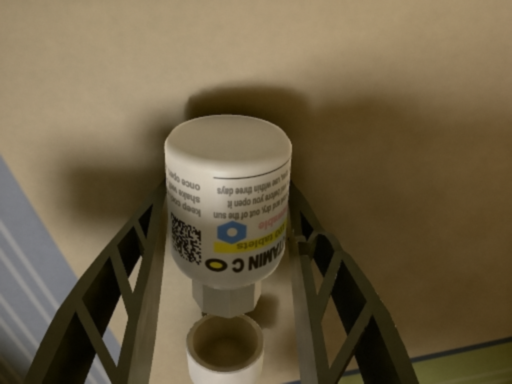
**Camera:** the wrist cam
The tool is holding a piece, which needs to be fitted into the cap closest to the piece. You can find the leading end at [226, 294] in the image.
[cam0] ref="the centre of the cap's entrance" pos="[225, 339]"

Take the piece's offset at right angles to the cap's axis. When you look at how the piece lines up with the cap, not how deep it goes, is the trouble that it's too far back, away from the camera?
No

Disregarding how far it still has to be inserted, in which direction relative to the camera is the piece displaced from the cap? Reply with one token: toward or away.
toward

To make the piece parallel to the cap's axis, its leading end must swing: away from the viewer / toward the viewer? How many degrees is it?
away, 6.3°

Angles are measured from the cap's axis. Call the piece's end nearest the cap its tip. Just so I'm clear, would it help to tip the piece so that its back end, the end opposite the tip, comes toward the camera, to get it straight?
Yes
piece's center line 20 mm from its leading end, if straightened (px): [226, 236]
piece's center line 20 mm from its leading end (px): [227, 231]
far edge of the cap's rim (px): [225, 314]
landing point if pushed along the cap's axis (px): [226, 353]

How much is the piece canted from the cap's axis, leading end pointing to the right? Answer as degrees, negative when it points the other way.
-0.4
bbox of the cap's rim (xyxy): [192, 315, 258, 367]
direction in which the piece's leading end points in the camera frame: [-0.03, 0.87, 0.50]
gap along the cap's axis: 24 mm
